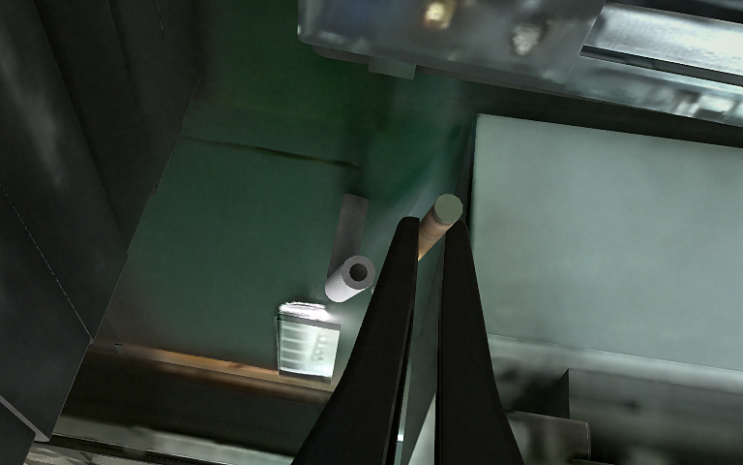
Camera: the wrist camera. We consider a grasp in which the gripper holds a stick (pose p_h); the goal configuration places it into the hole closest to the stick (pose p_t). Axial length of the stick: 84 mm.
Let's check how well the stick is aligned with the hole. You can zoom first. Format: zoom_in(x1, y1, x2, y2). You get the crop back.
zoom_in(310, 240, 410, 340)
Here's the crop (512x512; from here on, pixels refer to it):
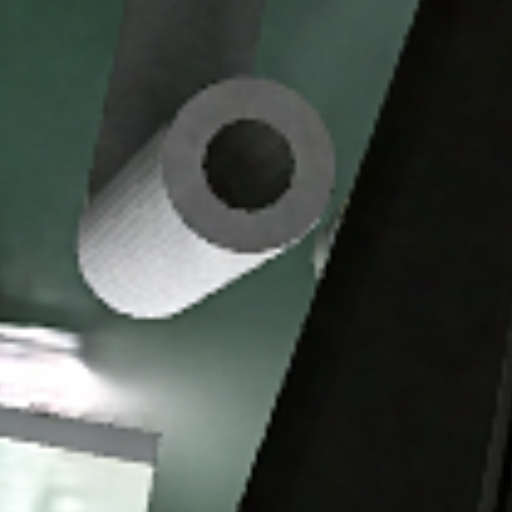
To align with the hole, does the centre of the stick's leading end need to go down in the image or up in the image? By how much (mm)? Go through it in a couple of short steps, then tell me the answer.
Leading end at (354, 256), hole at (249, 165)
Gap along the axis ≈ 12.2 mm
Pushed straight in, it lands at (316, 275)
Its miss has a component of 109.4 px down in the image
Scale that way ≈ 16.65 px/mm
Offset = 109.4 / 16.65 = 6.6 mm
Answer: Up, 6.6 mm
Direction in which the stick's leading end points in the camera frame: [-0.12, 0.25, 0.96]
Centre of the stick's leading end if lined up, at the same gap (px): (282, 138)
